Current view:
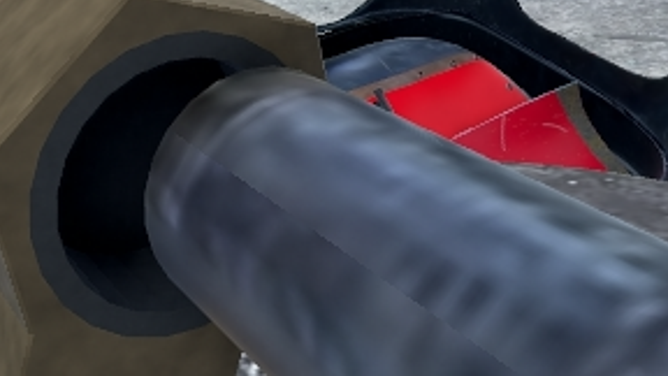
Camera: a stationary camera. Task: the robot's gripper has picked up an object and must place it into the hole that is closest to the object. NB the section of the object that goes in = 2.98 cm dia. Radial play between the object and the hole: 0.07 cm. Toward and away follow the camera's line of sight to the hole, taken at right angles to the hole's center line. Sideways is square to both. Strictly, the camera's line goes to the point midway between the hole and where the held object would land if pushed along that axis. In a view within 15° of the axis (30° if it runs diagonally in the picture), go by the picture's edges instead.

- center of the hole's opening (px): (184, 186)
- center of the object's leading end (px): (258, 186)
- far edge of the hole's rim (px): (268, 250)
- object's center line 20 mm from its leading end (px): (343, 244)
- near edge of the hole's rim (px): (89, 114)
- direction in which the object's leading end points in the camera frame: [-0.51, -0.14, 0.85]
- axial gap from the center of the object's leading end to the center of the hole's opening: 1 mm
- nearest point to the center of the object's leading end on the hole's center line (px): (188, 189)
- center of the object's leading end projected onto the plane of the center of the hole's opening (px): (254, 183)
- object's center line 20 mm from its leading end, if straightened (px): (345, 251)
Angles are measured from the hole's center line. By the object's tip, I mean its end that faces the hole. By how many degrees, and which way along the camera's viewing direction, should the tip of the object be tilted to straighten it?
2° toward the camera
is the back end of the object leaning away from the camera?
no
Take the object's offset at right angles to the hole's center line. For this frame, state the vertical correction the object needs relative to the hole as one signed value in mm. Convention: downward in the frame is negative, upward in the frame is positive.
-5 mm
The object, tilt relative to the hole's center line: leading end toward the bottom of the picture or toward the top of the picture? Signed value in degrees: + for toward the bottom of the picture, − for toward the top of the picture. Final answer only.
+1
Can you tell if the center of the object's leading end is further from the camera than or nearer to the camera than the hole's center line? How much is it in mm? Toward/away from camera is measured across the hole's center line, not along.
8 mm further
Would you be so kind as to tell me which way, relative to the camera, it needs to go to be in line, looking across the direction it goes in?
Toward the camera
